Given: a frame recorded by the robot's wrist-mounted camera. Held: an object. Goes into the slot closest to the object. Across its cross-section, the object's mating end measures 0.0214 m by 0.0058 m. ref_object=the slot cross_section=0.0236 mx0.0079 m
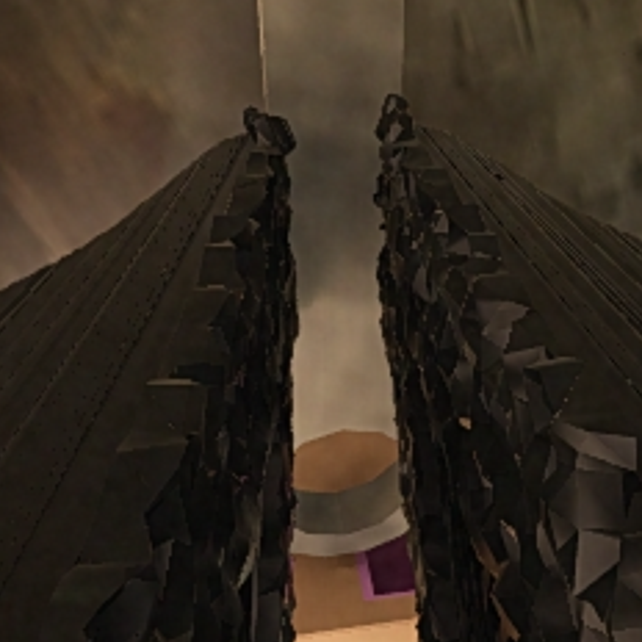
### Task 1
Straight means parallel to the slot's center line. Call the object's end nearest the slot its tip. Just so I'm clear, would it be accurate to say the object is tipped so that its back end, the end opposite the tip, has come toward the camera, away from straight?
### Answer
No

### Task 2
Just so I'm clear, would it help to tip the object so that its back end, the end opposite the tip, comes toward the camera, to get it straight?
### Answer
Yes

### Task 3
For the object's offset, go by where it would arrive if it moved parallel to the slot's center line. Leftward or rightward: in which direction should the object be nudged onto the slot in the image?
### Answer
Rightward

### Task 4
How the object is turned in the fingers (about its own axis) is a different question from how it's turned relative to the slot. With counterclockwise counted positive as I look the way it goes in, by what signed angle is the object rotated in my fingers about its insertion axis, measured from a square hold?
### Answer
6°

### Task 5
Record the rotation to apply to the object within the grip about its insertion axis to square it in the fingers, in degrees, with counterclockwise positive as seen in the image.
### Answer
-6°

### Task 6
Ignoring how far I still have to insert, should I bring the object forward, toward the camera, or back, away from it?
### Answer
I should bring it back.

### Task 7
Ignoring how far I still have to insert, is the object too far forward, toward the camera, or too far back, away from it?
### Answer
It's too far forward.

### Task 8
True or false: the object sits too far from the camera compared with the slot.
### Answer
False

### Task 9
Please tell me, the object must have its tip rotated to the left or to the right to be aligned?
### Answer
To the left.

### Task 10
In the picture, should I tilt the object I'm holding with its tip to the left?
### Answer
Yes

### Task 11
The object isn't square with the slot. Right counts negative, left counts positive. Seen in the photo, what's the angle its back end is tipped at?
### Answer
4°
